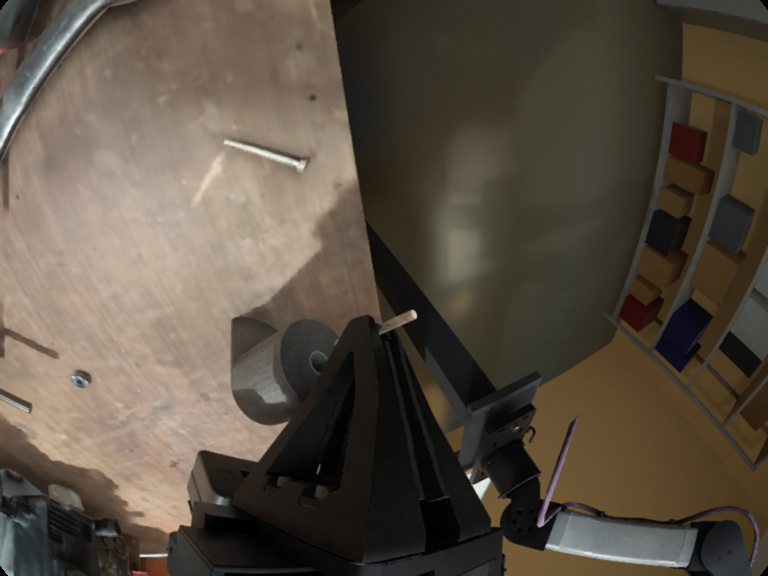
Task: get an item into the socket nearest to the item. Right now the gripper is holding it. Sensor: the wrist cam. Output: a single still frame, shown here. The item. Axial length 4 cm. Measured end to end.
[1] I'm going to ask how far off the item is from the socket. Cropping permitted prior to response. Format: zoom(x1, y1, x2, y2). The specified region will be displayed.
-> zoom(270, 310, 370, 410)
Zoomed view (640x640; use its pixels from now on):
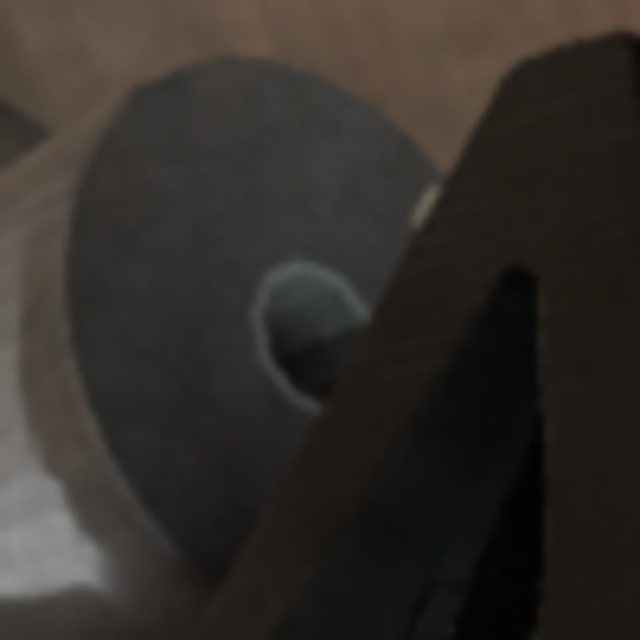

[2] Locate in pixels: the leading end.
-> (451, 236)

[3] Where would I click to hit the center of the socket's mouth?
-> (318, 339)

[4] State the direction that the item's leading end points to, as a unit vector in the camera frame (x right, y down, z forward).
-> [-0.70, 0.39, 0.60]

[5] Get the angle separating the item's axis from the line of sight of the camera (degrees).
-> 42

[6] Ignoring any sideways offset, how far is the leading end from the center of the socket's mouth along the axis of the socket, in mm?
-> 17.1 mm

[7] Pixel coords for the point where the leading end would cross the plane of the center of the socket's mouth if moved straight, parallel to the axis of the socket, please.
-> (287, 313)

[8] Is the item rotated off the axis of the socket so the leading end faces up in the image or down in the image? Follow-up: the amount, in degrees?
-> 1° up
